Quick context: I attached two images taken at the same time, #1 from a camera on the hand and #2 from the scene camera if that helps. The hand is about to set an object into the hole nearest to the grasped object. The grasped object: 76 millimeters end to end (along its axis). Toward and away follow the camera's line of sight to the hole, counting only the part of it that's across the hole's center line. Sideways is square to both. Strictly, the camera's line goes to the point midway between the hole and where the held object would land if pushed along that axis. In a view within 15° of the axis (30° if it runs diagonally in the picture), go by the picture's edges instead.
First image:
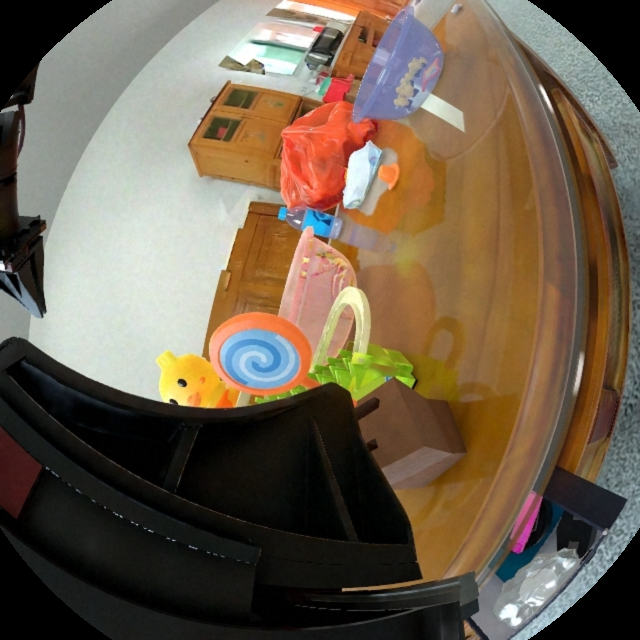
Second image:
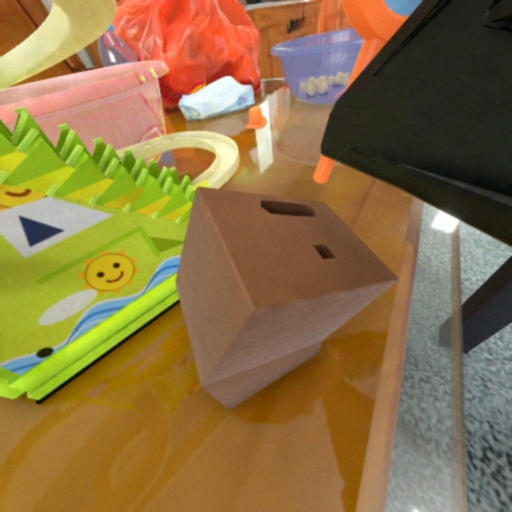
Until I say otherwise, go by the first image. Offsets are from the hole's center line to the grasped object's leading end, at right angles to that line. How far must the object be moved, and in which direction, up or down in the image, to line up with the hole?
1.9 mm down
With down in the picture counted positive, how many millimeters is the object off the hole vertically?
-1.9 mm
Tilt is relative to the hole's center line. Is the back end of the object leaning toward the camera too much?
No
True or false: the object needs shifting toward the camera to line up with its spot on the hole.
False
